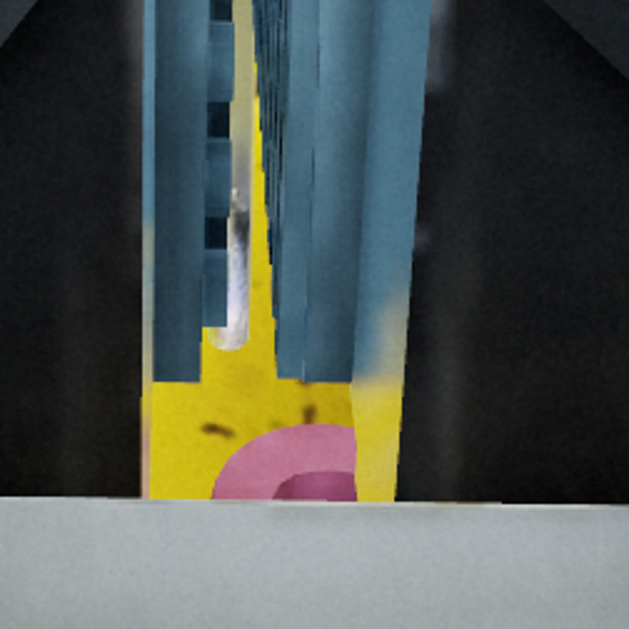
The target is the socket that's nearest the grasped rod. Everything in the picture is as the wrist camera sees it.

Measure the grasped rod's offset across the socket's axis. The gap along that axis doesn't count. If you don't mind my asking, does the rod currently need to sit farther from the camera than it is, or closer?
closer
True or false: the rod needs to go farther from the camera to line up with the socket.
False
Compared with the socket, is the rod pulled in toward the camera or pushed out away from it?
Pushed out
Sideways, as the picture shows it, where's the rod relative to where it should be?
Too far left
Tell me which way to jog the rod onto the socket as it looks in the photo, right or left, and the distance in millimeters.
Right, 9.0 millimeters
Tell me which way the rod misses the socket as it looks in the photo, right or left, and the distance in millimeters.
Left, 9.0 millimeters
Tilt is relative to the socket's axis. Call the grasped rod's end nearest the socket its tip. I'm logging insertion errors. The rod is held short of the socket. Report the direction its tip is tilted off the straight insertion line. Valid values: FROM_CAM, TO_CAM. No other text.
TO_CAM
